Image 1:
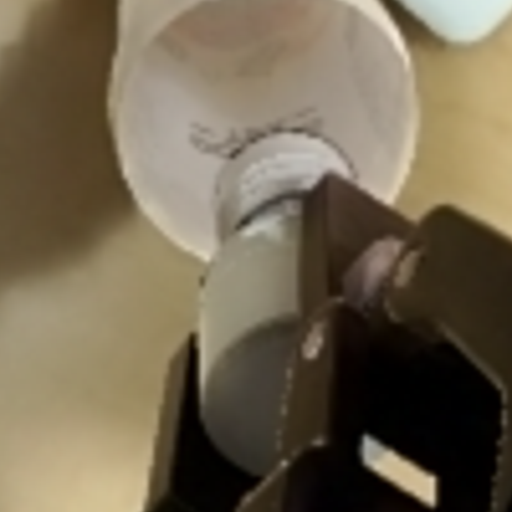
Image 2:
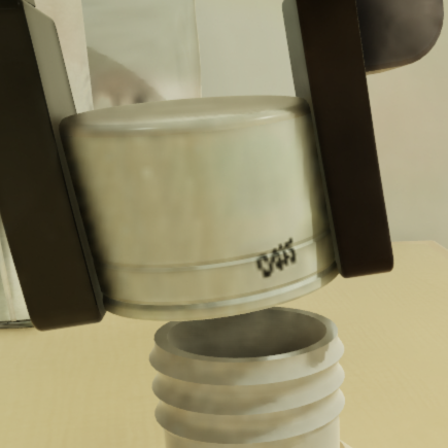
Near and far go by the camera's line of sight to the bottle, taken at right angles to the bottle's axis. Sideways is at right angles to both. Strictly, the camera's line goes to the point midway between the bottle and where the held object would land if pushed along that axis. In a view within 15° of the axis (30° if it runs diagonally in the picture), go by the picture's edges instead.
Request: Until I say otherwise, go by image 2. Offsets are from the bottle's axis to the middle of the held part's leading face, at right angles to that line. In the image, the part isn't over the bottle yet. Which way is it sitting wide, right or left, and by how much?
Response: Left, 2.7 mm

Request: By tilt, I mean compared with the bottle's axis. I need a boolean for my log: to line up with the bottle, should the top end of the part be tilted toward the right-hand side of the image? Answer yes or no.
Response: yes

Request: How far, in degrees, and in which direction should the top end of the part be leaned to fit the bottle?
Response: 7° to the right

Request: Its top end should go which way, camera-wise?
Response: Away from the camera.
